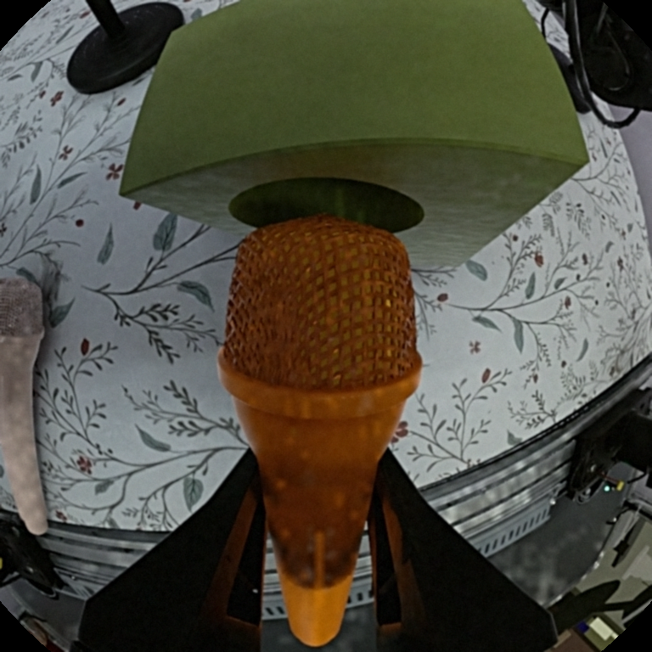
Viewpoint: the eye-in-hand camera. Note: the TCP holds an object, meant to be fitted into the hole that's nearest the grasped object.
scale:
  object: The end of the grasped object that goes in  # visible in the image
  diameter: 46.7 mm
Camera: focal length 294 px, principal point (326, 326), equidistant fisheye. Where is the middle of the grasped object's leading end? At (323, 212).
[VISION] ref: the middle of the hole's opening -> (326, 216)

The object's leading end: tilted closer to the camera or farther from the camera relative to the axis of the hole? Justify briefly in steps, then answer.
If it were straight, the object would be seen about 73° from end-on
It's seen about 82° from end-on
Its rear end leans 82 - 73 = 9° farther from the camera, so its leading end points closer to the camera
Answer: Closer
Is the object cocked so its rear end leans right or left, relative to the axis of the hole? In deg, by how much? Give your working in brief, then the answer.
Leading end at (323, 212)
50 mm back along its center line: (318, 410)
If it were straight, that would be at (316, 424)
The difference has a component of 2.0 px right
At about 3.94 px/mm, that's 2.0 / 3.94 = 0.5 mm
Its rear end leans asin(0.5 / 50) = 1° that way, so its leading end points left
Answer: 1 degree right
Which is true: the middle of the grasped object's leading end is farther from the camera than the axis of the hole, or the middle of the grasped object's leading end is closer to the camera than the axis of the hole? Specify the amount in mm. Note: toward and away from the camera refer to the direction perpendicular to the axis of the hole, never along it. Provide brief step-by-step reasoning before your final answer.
Leading end at (323, 212), hole at (326, 216)
Gap along the axis ≈ 1.7 mm
Pushed straight in, it lands at (324, 205)
Its miss has a component of 10.4 px closer to the camera
Scale that way ≈ 1.21 px/mm
Offset = 10.4 / 1.21 = 8.6 mm
Answer: 8.6 mm closer
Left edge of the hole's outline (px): (232, 216)
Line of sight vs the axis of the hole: 73 degrees
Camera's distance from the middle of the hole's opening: 7.8 cm
